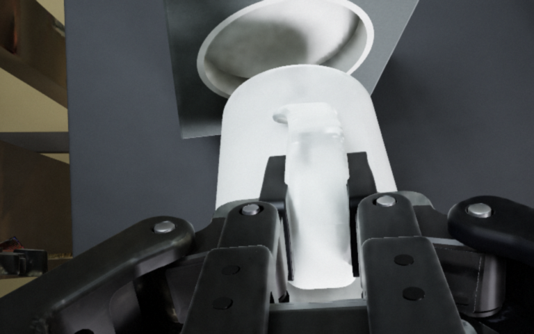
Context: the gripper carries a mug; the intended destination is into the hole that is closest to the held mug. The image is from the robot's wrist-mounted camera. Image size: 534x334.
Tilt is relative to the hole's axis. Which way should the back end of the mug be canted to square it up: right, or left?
It should be canted right.
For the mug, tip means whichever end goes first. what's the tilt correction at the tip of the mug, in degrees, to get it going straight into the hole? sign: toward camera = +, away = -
+10.5°
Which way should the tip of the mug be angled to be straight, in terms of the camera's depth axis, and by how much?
Toward the camera, 10.5°
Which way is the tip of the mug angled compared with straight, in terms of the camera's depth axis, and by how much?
Away from the camera, 10.5°
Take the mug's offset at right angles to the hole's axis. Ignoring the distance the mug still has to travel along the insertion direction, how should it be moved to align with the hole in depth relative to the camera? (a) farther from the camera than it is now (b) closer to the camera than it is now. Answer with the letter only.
b
